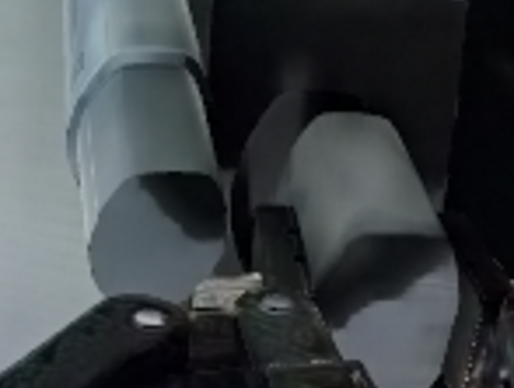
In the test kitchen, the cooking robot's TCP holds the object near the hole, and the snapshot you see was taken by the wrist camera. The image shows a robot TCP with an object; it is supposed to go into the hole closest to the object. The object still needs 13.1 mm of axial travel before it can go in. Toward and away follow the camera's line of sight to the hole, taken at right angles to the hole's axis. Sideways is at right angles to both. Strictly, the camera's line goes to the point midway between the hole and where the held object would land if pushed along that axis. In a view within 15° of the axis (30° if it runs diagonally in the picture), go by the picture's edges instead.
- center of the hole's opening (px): (309, 200)
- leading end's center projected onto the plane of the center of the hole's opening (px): (328, 192)
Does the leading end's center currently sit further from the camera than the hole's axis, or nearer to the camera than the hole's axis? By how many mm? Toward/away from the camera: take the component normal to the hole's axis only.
0.0 mm
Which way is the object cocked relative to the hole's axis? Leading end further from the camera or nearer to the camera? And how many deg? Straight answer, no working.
11° nearer
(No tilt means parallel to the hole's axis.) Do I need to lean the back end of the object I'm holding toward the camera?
Yes.
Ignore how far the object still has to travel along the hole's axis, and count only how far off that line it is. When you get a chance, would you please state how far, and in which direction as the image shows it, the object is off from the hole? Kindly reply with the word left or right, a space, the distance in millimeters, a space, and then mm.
right 4.7 mm
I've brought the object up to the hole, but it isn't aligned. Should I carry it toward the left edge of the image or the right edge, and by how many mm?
The left edge, 4.7 mm
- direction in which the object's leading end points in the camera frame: [0.03, -0.32, 0.95]
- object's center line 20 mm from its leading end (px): (351, 261)
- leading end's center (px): (336, 210)
